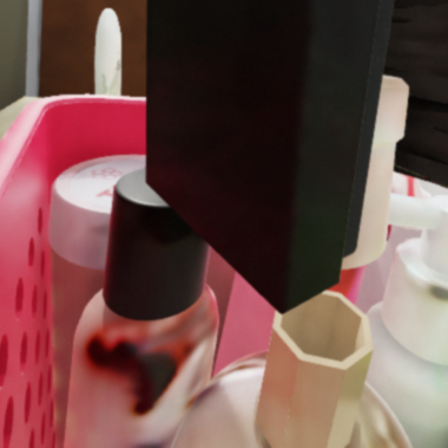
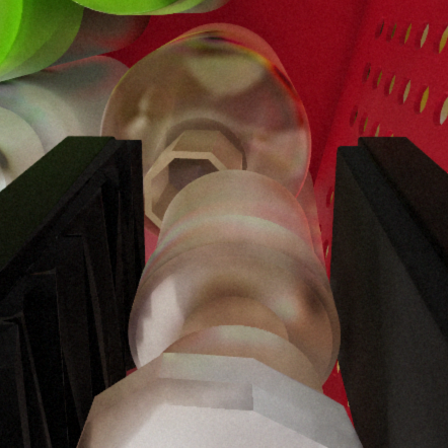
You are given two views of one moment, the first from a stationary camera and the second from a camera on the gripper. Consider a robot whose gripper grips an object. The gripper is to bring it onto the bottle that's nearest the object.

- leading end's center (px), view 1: (311, 225)
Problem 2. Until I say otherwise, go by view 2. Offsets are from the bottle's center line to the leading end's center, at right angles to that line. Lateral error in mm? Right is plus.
9.3 mm
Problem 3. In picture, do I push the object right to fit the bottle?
No
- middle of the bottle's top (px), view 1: (322, 321)
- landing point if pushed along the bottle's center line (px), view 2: (240, 194)
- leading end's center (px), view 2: (235, 240)
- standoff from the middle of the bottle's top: 23.3 mm
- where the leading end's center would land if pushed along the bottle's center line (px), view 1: (286, 348)
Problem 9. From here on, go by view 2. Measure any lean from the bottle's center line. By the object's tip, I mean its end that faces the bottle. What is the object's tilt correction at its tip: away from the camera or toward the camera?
The tip needs 4° away from the camera.
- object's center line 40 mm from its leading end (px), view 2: (221, 437)
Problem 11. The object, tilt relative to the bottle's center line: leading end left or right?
left
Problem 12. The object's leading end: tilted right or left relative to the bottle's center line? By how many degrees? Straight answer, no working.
left, 2°
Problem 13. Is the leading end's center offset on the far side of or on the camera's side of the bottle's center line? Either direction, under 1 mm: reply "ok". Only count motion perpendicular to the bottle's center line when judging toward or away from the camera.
camera's side
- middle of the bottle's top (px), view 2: (191, 198)
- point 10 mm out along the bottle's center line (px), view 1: (332, 276)
